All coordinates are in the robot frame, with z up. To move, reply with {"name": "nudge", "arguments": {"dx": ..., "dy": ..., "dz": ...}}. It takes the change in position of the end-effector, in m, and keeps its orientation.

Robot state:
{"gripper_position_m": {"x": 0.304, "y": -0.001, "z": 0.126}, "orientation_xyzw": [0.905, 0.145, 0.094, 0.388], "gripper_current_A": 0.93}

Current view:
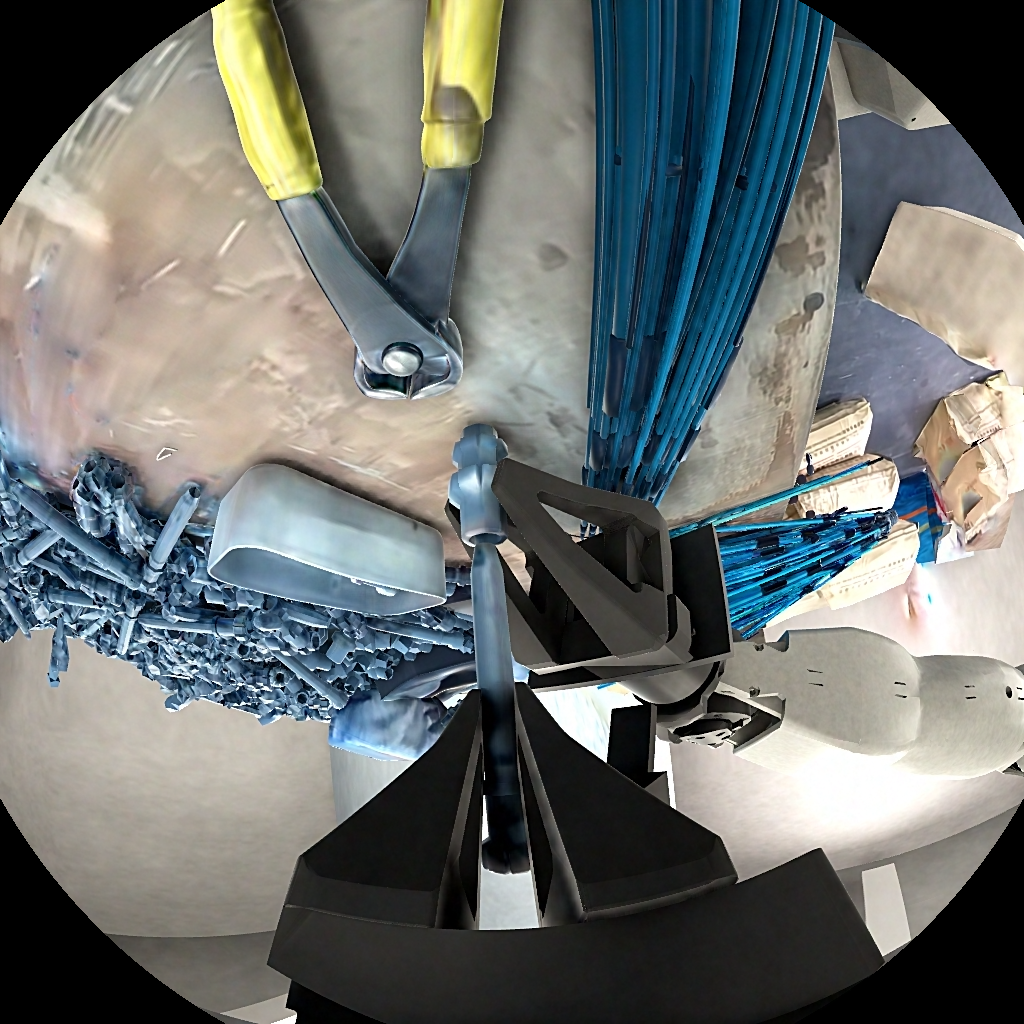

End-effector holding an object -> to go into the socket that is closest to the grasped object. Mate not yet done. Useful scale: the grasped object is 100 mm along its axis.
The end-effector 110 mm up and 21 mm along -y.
{"name": "nudge", "arguments": {"dx": 0.000, "dy": -0.021, "dz": 0.110}}
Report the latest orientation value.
[0.905, 0.145, 0.094, 0.388]
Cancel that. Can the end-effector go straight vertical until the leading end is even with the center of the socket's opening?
{"name": "nudge", "arguments": {"dx": 0.000, "dy": 0.000, "dz": -0.002}}
